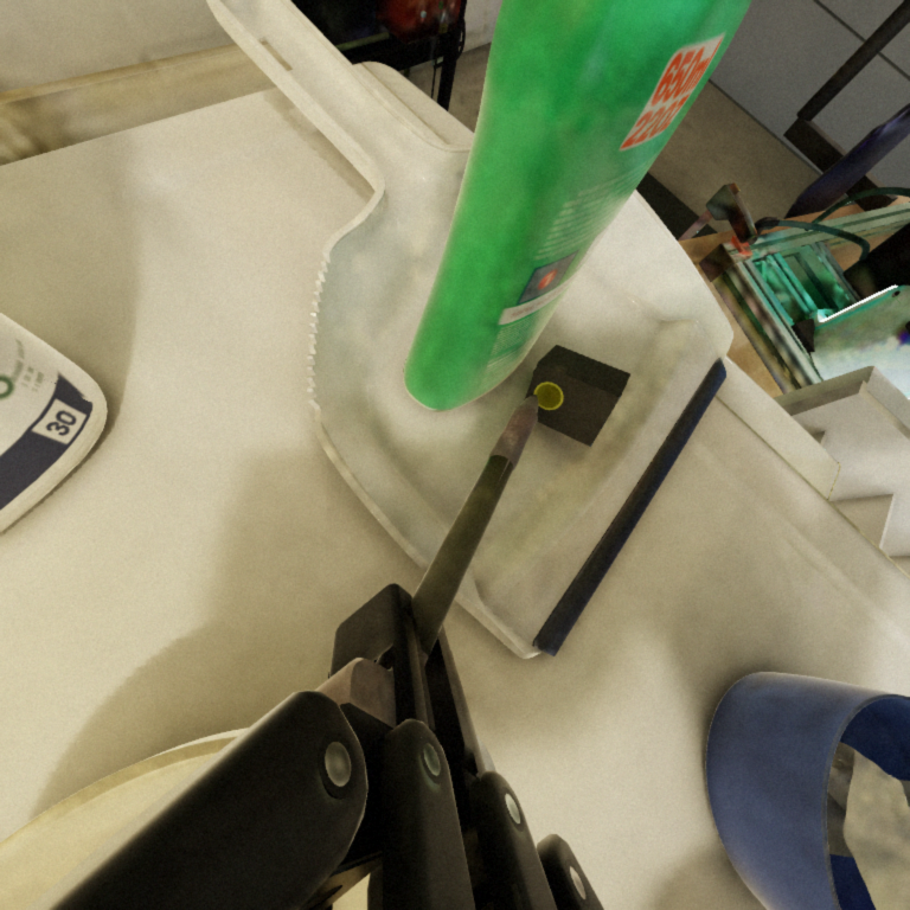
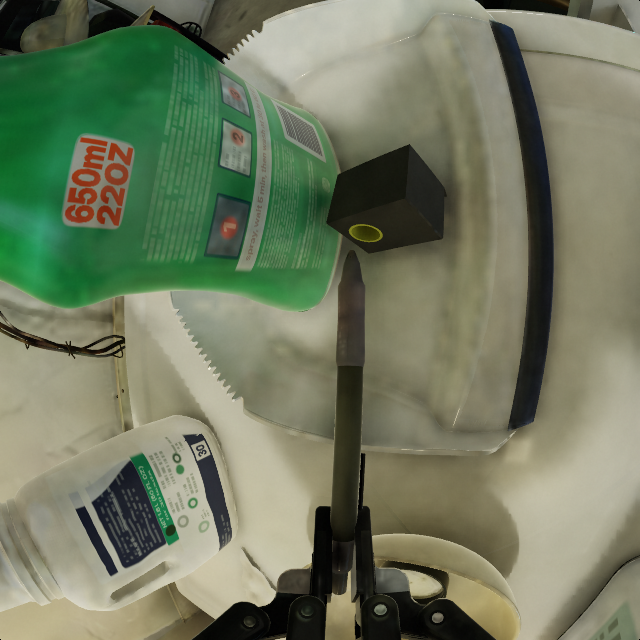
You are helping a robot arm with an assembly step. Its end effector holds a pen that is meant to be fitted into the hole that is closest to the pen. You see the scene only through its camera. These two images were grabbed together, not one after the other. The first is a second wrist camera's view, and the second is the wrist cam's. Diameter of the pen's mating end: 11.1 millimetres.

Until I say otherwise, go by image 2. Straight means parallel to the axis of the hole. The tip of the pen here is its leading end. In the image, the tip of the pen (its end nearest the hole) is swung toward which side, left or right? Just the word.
left
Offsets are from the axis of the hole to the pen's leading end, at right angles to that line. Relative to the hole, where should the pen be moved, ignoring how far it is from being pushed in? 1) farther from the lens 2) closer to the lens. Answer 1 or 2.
2
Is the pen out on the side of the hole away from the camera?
Yes
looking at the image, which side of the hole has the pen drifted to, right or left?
left
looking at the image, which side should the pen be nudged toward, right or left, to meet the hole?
right
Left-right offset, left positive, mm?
4 mm
